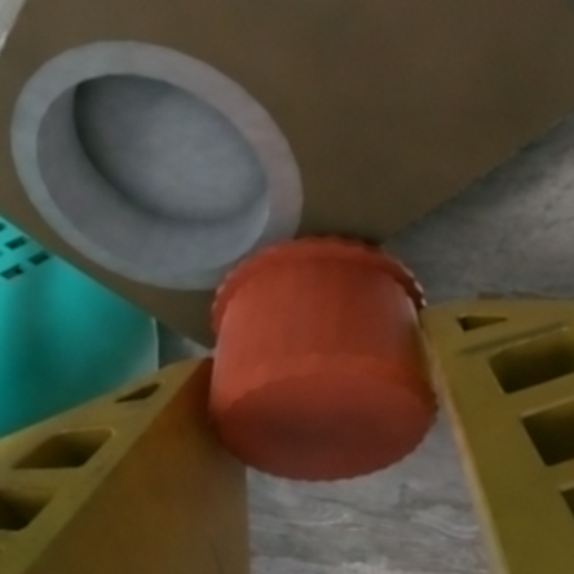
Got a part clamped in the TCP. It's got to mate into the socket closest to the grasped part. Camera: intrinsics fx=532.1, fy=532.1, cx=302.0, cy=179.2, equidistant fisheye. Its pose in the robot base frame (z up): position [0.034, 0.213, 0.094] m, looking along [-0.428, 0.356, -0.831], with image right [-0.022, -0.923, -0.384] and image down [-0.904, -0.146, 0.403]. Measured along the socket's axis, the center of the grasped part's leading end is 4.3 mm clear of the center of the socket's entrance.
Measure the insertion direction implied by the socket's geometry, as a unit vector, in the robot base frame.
[0.22, 0.26, -0.94]
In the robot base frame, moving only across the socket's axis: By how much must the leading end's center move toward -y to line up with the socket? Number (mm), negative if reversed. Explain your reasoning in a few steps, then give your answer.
Move to the right ≈ -29.9 mm, along [-0.31, -0.90, -0.32]
Move further from the camera ≈ -13.4 mm, along [-0.93, 0.36, -0.12]
y: -29.9 × -0.9 + -13.4 × 0.36 = 22.1 mm
=> -22.1
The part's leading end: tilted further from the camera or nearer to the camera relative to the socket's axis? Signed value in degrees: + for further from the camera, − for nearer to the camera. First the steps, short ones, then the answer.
Leading end at (319, 320)
20 mm back along its center line: (324, 429)
If it were straight, that would be at (305, 438)
The difference has a component of 11.6 px nearer to the camera
At about 3.51 px/mm, that's 11.6 / 3.51 = 3.3 mm
Its back end leans asin(3.3 / 20) = 9° that way, so its leading end points further from the camera
=> 9
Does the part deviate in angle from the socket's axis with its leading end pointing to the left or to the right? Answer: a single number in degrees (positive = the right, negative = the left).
-5
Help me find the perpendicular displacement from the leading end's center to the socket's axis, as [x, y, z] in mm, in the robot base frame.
[21.6, 21.9, 11.3]
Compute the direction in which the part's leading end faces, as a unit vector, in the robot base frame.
[0.09, 0.39, -0.91]
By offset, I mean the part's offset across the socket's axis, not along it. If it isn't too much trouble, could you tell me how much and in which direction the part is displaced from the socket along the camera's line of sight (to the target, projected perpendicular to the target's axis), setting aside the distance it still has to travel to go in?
13.4 mm away from the camera
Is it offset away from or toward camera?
Away
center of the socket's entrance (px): (145, 186)
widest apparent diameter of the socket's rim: 248 px
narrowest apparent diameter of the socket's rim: 179 px
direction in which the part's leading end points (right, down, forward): [-0.01, -0.51, 0.86]
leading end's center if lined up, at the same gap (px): (135, 206)
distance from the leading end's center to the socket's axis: 32.8 mm
